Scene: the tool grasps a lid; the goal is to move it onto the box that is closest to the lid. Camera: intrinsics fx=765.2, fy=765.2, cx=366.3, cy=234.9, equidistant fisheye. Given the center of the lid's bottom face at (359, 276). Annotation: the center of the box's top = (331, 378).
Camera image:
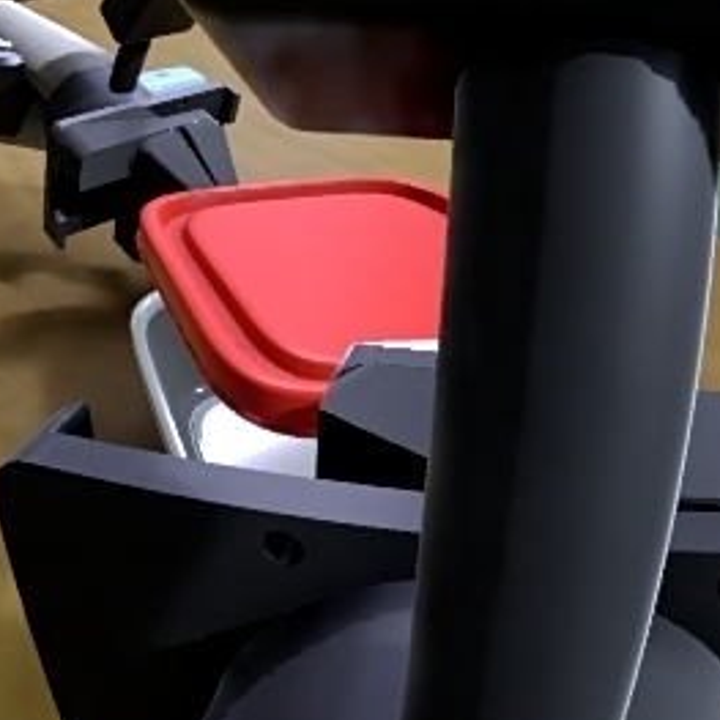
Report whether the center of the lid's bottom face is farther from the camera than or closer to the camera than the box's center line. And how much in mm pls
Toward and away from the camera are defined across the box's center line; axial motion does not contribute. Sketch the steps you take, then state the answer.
Bottom at (359, 276), box at (331, 378)
Gap along the axis ≈ 40.2 mm
Pushed straight on, it lands at (353, 378)
Its miss has a component of 1.1 px farther from the camera
Scale that way ≈ 1.94 px/mm
Offset = 1.1 / 1.94 = 0.6 mm
Answer: 0.6 mm farther
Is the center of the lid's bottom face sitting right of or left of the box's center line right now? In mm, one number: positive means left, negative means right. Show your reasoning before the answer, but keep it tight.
Bottom at (359, 276), box at (331, 378)
Gap along the axis ≈ 40.2 mm
Pushed straight on, it lands at (353, 378)
Its miss has a component of 21.3 px right
Scale that way ≈ 3.02 px/mm
Offset = 21.3 / 3.02 = 7.1 mm
Answer: -7.1
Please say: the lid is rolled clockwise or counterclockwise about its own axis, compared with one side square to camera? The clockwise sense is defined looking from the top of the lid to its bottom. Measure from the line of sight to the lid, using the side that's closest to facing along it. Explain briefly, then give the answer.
Across its bottom, its midline runs from (162, 302) to (520, 253)
Square to the camera, that would run from (164, 264) to (555, 286)
So it's rolled about 27° counterclockwise
Answer: counterclockwise
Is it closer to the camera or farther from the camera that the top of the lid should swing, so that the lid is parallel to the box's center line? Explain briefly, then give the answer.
If it were straight, the lid would be seen about 58° from end-on
It's seen about 67° from end-on
Its top leans 67 - 58 = 9° farther from the camera, so its bottom points closer to the camera
Answer: closer
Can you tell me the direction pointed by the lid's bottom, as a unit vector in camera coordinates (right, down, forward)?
[-0.05, 0.94, 0.33]
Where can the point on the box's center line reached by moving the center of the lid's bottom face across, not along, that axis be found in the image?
(336, 276)
